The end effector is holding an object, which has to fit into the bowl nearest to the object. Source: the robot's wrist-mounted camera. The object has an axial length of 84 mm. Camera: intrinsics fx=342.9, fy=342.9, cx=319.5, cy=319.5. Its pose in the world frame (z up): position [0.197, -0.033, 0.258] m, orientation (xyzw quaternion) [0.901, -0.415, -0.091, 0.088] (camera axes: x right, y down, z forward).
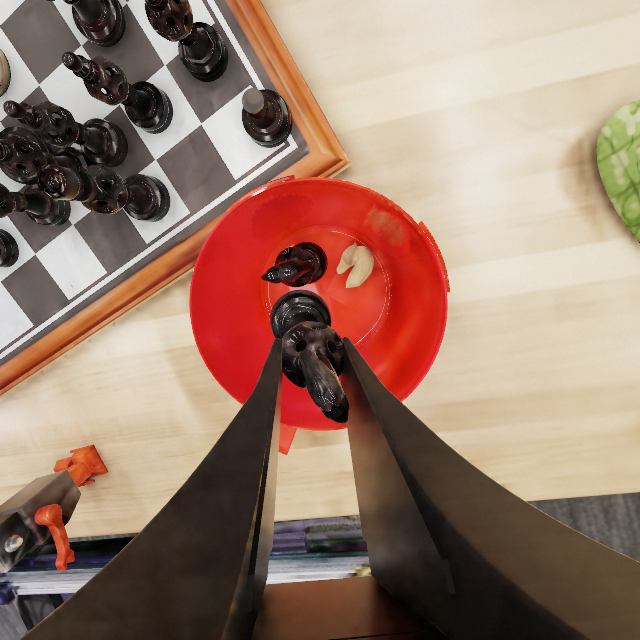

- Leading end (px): (300, 319)
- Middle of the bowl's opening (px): (314, 314)
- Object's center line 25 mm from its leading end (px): (305, 335)
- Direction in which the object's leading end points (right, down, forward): [-0.15, -0.30, 0.94]
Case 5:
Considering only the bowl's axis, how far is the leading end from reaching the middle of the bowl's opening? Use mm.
Can't tell exactly when looking along the axis: about 3 to 22 mm. A look from the side would help.
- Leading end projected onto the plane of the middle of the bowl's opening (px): (302, 316)
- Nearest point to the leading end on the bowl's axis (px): (312, 317)
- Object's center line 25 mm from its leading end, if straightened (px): (292, 332)
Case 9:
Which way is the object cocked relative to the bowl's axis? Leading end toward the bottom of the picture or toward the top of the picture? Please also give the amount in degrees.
4.3° up
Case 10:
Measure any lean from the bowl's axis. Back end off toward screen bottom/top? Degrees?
Toward screen bottom, 4.3°
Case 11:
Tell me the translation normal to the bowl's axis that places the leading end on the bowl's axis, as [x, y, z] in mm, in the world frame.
[4.9, -4.2, 0.0]
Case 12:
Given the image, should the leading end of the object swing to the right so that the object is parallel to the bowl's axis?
Yes
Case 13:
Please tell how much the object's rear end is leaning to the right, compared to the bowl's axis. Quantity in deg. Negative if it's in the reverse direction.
13.6
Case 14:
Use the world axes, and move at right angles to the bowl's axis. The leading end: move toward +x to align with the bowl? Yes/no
Yes
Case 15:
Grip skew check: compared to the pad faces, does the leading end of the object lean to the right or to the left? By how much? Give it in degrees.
3.1° left
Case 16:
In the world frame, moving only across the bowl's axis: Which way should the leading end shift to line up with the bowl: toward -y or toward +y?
-y
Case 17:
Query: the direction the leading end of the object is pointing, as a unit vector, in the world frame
[-0.09, 0.23, -0.97]
